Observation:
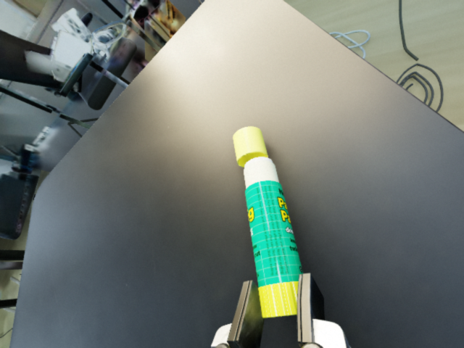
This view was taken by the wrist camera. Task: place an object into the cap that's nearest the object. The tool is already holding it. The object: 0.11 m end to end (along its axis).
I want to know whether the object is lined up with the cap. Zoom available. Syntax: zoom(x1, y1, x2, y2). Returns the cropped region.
zoom(150, 100, 330, 280)
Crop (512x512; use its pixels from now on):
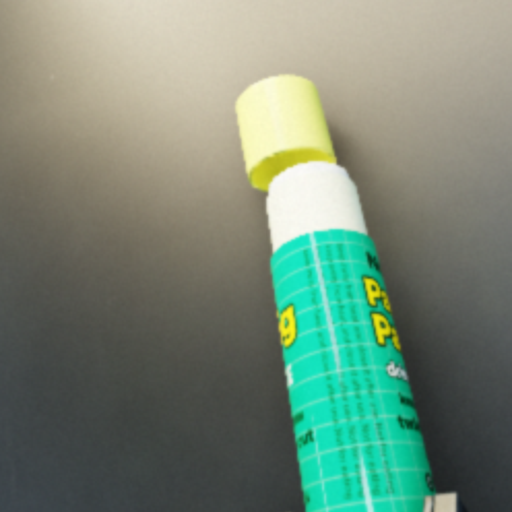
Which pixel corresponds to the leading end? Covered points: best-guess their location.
(308, 185)
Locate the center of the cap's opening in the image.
(292, 171)
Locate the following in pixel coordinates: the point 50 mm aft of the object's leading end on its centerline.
(339, 341)
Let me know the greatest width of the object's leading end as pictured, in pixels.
82 px
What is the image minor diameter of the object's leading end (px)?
45 px
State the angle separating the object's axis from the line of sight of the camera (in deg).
56°
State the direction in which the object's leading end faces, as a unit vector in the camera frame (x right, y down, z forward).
[-0.09, -0.84, 0.54]
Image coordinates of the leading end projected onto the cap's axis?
(300, 211)
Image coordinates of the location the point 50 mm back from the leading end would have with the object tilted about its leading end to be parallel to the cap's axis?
(345, 346)
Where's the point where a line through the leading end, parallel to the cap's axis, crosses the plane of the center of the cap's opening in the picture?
(299, 143)
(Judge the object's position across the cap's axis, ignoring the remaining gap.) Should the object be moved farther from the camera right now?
Yes
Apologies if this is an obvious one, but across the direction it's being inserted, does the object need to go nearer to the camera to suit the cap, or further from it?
further
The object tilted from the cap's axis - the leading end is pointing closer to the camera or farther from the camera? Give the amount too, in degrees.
farther, 7°
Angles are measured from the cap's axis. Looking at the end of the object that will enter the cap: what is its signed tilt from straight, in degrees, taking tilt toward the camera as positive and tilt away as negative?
-7°
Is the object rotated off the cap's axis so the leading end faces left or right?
right
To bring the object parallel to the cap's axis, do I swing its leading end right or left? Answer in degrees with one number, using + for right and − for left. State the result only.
-2
